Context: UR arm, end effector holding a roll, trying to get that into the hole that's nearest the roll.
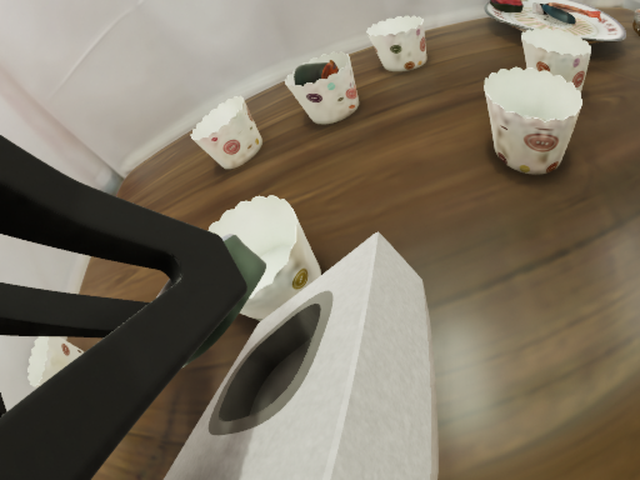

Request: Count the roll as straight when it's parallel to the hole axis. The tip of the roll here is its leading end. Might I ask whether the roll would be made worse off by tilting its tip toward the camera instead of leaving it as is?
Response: No

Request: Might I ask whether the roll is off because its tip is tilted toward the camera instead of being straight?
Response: No

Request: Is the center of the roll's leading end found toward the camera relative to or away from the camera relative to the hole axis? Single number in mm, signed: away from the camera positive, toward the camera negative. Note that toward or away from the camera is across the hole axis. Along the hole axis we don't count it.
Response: 1.3

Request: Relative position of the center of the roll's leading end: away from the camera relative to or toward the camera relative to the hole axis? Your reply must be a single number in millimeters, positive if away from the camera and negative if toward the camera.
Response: 1.3
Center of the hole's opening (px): (267, 362)
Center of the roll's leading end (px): (220, 318)
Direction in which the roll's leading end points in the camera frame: [0.69, 0.69, 0.20]
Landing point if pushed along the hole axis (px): (268, 359)
